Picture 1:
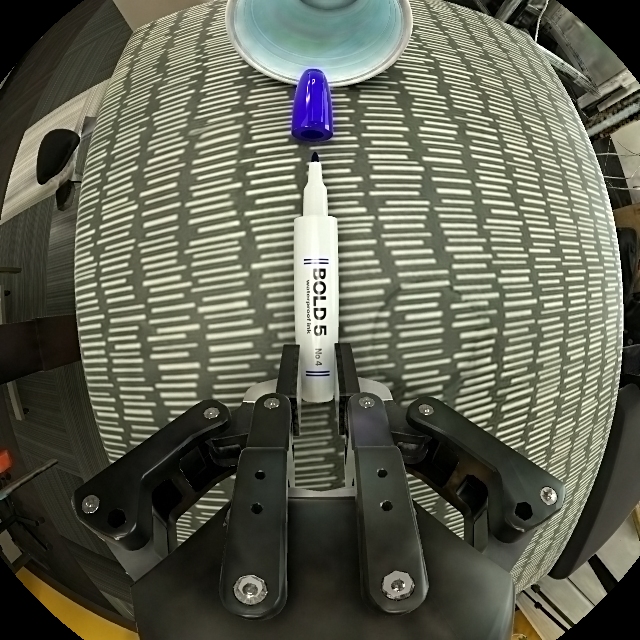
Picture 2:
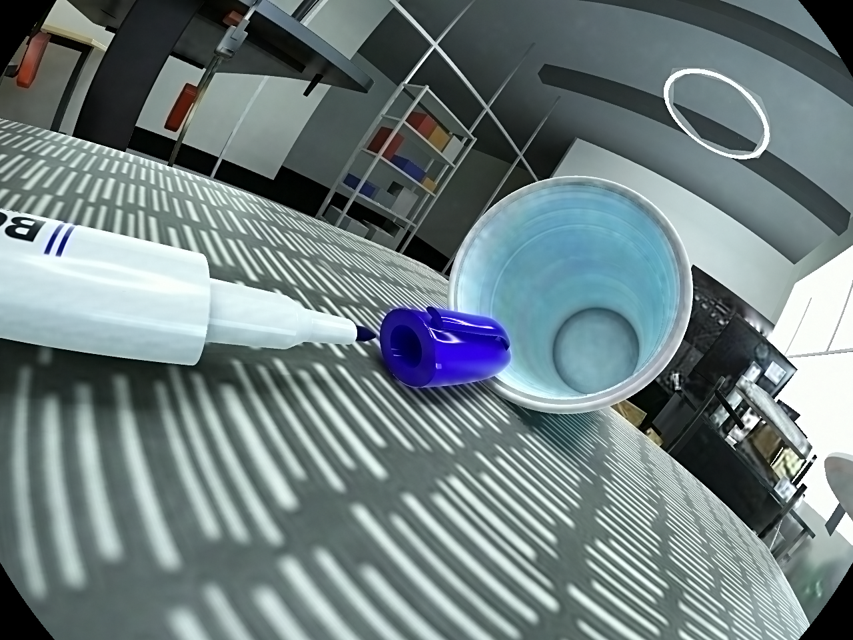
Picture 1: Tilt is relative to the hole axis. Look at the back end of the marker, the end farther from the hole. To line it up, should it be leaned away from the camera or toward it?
Away
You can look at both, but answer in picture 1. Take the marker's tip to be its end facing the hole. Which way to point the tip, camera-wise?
Toward the camera.
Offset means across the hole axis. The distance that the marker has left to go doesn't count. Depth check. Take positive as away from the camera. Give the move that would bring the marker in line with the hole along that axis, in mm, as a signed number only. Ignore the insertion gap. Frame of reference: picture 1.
+3.1
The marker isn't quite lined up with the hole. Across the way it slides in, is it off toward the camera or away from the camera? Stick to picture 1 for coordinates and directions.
toward
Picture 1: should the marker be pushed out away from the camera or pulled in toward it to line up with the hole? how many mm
pushed out away from the camera, 3.1 mm
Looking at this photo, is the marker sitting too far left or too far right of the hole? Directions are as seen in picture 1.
It's sitting too far right.
